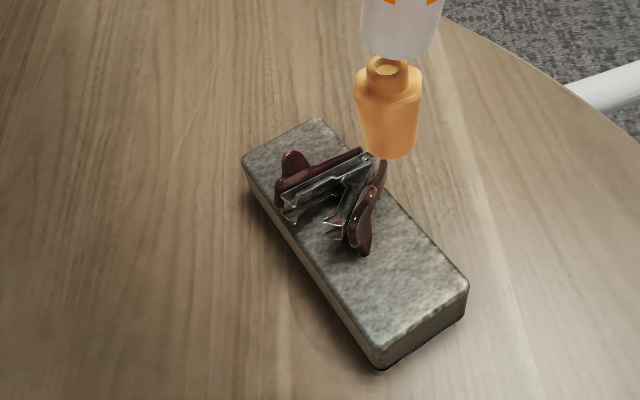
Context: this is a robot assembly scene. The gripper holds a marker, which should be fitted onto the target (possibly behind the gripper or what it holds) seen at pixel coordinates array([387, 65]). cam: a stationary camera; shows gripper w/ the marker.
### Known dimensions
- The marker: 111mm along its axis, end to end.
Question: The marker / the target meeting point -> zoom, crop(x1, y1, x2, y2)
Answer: crop(340, 0, 500, 160)
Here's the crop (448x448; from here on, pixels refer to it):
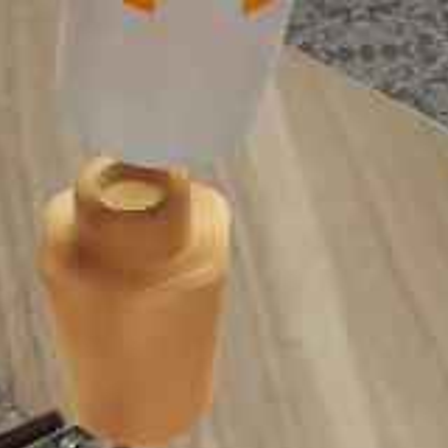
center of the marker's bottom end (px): [159, 89]
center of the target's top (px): [131, 183]
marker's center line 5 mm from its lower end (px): [167, 45]
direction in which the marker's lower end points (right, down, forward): [-0.01, 0.44, 0.90]
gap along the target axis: 12.5 mm
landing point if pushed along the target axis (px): [160, 202]
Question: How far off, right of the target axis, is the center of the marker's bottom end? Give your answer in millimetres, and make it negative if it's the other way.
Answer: 2.6
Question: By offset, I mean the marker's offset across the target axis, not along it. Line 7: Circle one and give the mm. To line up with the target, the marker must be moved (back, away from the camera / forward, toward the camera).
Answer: Back, away from the camera, 2.8 mm
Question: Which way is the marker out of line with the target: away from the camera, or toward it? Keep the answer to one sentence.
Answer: It is out of line toward the camera.
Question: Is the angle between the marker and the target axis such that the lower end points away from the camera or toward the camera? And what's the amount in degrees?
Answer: away, 8 deg
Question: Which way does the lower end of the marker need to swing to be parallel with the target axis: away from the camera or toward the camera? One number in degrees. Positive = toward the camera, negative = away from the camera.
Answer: 8
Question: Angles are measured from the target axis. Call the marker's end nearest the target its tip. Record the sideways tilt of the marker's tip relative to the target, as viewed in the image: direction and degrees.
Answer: Left, 8°
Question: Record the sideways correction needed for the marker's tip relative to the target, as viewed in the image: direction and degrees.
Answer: Right, 8°
